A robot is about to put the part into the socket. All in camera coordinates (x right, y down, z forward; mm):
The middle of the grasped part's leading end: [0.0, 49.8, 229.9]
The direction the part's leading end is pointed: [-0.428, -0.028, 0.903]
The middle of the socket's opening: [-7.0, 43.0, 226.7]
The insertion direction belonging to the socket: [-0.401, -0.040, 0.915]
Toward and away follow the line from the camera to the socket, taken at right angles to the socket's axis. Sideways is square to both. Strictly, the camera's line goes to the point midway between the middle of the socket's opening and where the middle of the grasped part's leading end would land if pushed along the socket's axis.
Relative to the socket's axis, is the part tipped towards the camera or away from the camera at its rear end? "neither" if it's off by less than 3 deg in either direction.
neither

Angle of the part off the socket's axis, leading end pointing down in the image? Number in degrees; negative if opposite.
1

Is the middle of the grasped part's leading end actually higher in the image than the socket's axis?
no

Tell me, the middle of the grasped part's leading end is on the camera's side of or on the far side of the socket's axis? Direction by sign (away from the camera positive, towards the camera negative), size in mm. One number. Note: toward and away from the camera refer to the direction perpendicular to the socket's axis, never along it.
10.2
